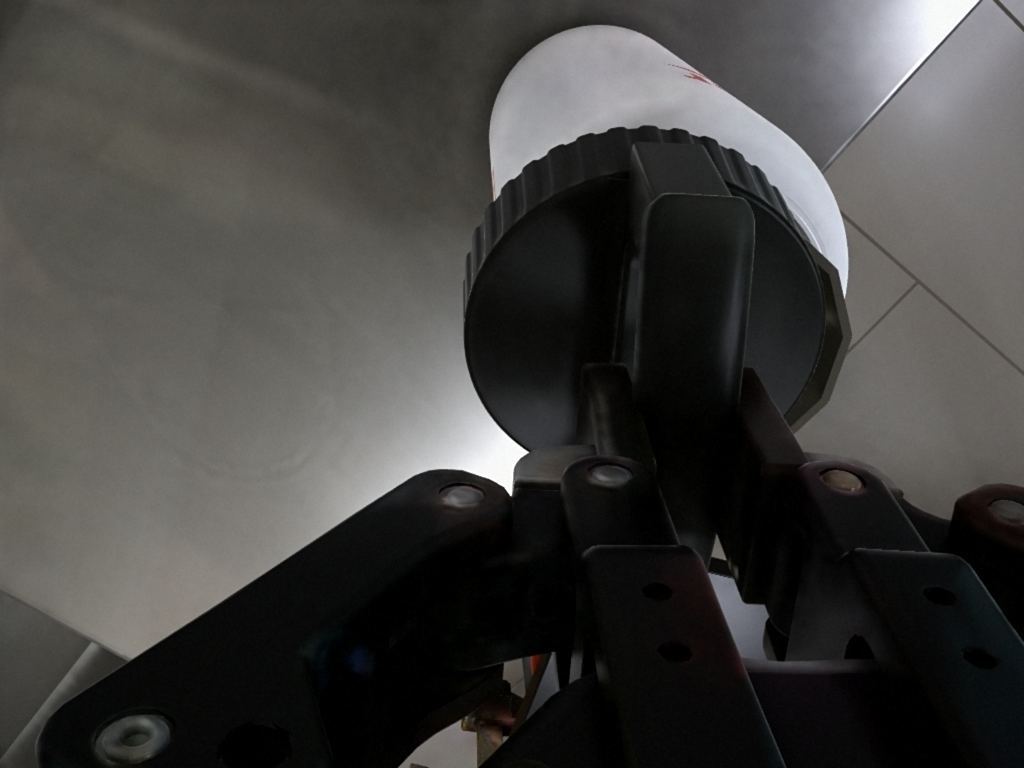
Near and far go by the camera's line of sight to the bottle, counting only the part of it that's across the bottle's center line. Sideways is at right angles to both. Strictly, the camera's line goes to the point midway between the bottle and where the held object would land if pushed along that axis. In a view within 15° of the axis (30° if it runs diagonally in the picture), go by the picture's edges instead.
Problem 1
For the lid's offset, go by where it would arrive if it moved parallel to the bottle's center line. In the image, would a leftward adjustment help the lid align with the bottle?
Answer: No
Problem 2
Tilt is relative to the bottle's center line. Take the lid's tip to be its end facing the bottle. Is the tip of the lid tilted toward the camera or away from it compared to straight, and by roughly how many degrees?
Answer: Toward the camera, 6°
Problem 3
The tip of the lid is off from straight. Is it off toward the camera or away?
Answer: toward
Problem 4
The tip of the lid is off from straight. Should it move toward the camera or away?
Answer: away
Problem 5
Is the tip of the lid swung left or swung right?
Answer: It's swung right.
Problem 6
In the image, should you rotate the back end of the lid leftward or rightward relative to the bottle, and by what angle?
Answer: Rightward, 5°
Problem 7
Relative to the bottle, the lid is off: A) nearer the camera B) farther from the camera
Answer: A
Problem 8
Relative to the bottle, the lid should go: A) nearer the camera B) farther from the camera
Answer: B
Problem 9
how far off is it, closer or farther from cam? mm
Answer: closer, 23.8 mm
